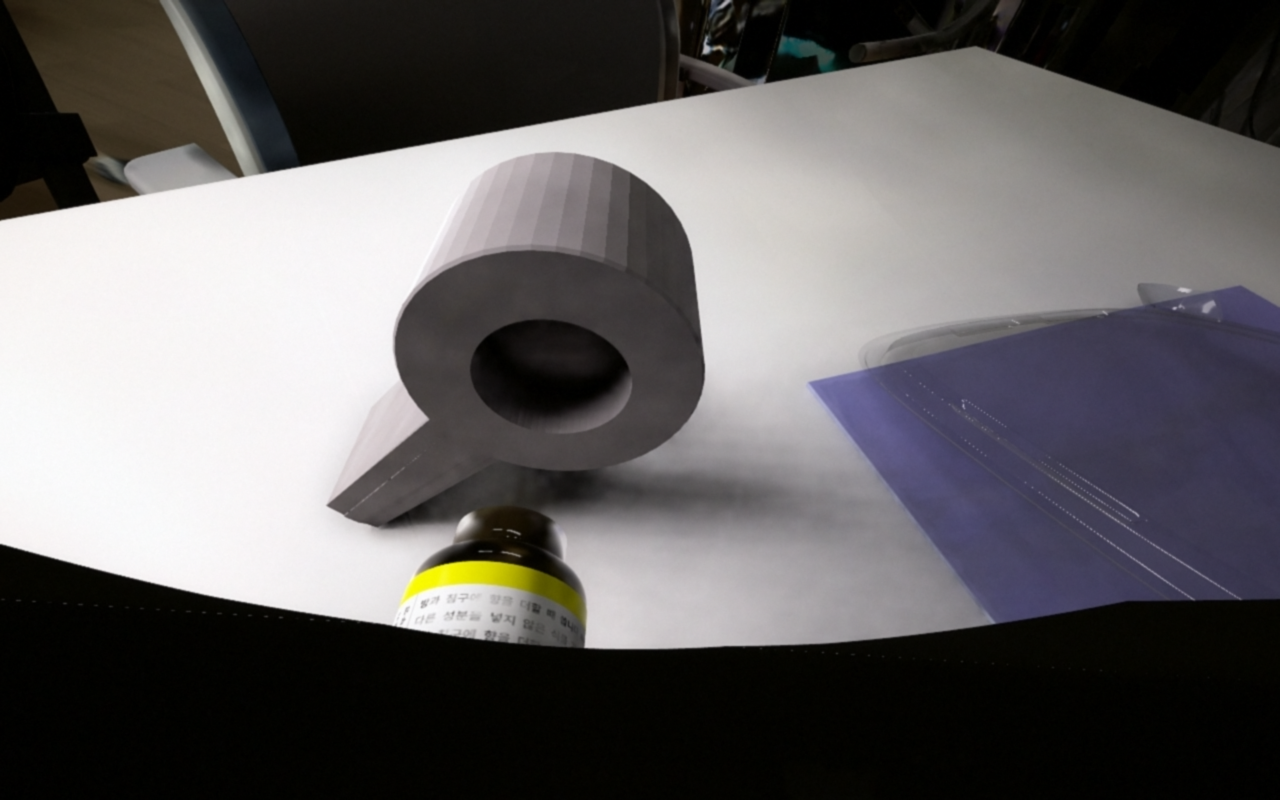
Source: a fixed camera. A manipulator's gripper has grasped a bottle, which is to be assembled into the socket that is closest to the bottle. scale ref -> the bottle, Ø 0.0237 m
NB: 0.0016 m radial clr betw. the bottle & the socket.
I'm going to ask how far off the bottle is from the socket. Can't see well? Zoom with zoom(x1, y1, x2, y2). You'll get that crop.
zoom(150, 180, 750, 780)
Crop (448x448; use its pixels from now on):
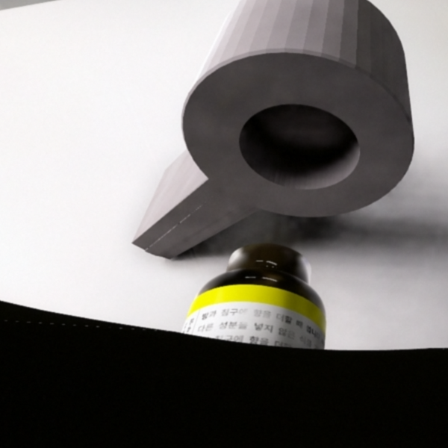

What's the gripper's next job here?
Swing the bottle's back end 5° to the far side, pivoting on its leading end. Move the bottle 2 mm right and 8 mm to the near side. Then push it straight in.

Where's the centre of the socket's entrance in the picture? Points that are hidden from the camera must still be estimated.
(300, 151)

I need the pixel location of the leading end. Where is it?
(270, 267)

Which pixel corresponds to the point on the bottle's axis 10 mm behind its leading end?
(260, 316)

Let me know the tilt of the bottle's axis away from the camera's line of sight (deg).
57°

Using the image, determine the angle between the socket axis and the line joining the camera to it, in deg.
46°

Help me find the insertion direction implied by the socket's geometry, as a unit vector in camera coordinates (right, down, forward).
[0.00, -0.73, 0.68]

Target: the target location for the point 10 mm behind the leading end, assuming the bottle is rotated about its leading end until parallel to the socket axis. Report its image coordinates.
(261, 318)

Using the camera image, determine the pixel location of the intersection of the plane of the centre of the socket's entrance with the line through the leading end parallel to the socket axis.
(287, 173)
